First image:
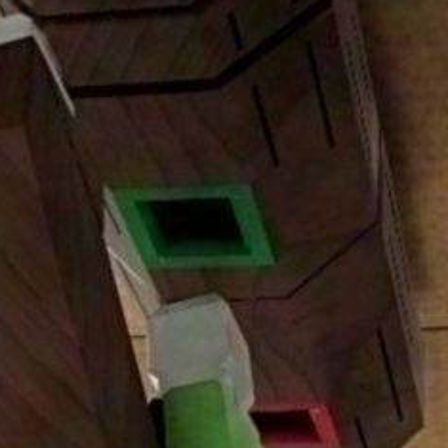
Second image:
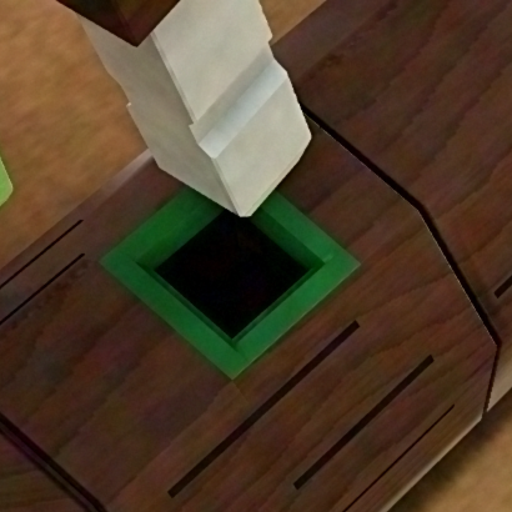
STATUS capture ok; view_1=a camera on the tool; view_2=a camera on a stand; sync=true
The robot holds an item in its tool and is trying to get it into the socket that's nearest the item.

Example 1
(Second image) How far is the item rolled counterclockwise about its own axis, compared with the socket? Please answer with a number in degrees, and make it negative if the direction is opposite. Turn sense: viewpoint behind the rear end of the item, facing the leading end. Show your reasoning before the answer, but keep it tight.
Across its leading end, its midline runs from (214, 204) to (273, 138)
Matched to the socket, that would run from (212, 202) to (276, 139)
So it's rolled about 5° counterclockwise
Answer: +5
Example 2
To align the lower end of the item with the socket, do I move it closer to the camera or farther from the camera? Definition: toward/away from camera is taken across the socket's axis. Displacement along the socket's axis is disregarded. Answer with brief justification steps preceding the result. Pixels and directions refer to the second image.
The second image: leading end at (244, 171), socket at (230, 263)
The first image: leading end at (196, 316), socket at (194, 228)
Let g be the gap along the axis, d the offset away from the second image's camera, and s the offset to the right in the second image
s ≈ 2.2 mm
In the second image it looks 9.6 mm out along the axis: 0.51 g + 0.86 d - 0.01 s = 9.6
In the first image it looks 13.0 mm out along the axis: 0.83 g + 0.23 d + 0.51 s = 13.0
Solving: g = 13.4 mm, d = 3.2 mm
Answer: closer
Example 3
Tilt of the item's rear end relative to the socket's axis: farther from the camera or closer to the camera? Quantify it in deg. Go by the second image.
farther, 4°
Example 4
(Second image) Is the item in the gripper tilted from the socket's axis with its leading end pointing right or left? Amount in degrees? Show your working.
Leading end at (244, 171)
20 mm back along its center line: (186, 46)
If it were straight, that would be at (237, 53)
The difference has a component of 50.7 px left
At about 10.54 px/mm, that's 50.7 / 10.54 = 4.8 mm
Its rear end leans asin(4.8 / 20) = 14° that way, so its leading end points right
Answer: right, 14°
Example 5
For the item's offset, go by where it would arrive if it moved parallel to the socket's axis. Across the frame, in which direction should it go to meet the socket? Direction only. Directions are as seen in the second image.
left
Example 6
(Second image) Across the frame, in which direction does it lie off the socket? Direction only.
right
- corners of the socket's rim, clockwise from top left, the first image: (137, 202), (230, 199), (249, 252), (160, 254)
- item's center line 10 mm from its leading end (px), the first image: (200, 369)
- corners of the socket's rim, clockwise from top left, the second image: (141, 261), (229, 187), (318, 264), (231, 341)
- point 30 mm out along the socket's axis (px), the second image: (218, 104)
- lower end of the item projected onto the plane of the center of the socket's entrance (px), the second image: (248, 237)
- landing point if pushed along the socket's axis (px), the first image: (206, 242)
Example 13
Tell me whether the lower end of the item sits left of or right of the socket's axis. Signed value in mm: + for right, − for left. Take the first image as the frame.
+2.1
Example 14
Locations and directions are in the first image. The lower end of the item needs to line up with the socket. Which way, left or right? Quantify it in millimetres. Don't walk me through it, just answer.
left, 2.1 mm
